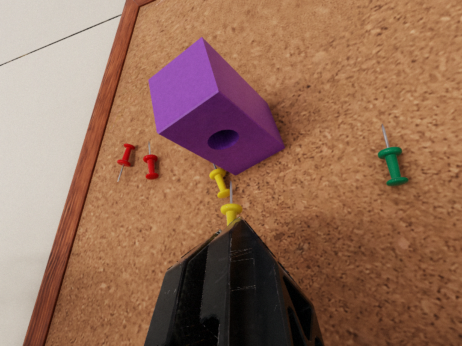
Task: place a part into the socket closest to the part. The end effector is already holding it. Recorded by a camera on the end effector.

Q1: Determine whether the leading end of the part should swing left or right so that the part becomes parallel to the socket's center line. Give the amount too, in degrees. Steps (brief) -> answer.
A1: Leading end at (230, 180)
10 mm back along its center line: (231, 204)
If it were straight, that would be at (237, 203)
The difference has a component of 5.9 px left
At about 2.73 px/mm, that's 5.9 / 2.73 = 2.2 mm
Its back end leans asin(2.2 / 10) = 13° that way, so its leading end points right
Answer: left, 13°
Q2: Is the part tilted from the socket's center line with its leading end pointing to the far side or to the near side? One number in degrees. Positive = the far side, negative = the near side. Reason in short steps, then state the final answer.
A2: If it were straight, the part would be seen about 62° from end-on
It's seen about 61° from end-on
Its back end leans 62 - 61 = 1° to the near side, so its leading end points to the far side
Answer: 1
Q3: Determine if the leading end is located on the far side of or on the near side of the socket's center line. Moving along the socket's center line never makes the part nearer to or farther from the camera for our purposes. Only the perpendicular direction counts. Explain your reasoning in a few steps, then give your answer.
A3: Leading end at (230, 180), socket at (223, 140)
Gap along the axis ≈ 14.2 mm
Pushed straight in, it lands at (222, 150)
Its miss has a component of 9.7 px to the far side
Scale that way ≈ 1.43 px/mm
Offset = 9.7 / 1.43 = 6.8 mm
Answer: far side
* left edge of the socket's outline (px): (207, 144)
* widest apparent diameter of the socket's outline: 32 px
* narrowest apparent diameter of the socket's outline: 19 px
